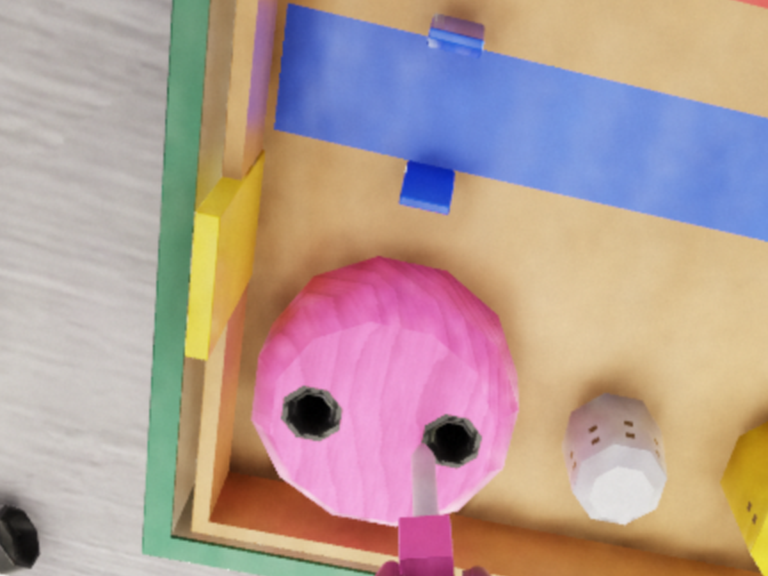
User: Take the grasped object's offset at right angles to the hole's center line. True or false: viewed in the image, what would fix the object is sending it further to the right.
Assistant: True
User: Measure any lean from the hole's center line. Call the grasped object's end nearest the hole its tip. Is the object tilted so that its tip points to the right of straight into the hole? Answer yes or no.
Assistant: no
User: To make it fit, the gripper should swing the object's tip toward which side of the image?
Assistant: Right
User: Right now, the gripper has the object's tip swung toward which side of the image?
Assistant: Left
